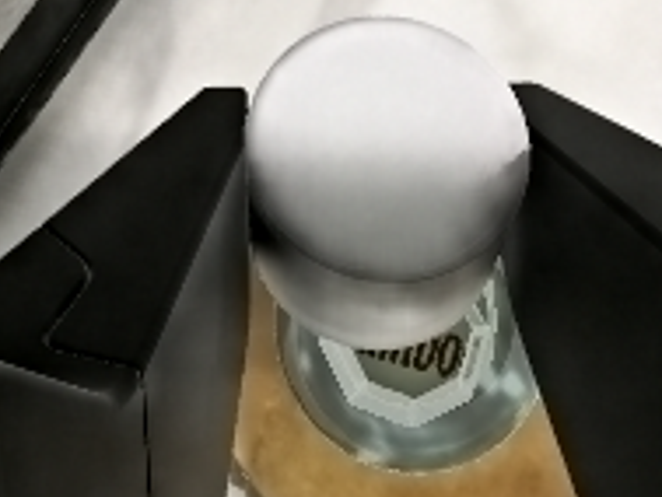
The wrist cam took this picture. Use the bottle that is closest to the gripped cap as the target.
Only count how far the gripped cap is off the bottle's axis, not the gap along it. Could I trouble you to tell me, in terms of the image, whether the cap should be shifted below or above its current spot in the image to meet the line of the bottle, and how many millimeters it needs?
Below, 10.6 mm
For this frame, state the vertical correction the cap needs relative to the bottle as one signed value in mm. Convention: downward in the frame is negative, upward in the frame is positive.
-10.6 mm
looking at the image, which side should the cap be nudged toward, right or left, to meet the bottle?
right
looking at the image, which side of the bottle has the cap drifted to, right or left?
left
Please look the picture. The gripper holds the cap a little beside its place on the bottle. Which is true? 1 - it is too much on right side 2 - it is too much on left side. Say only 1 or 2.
2
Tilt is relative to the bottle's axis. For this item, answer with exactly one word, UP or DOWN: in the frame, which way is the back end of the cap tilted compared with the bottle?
UP
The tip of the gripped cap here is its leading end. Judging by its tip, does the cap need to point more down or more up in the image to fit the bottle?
up
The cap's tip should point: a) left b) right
b
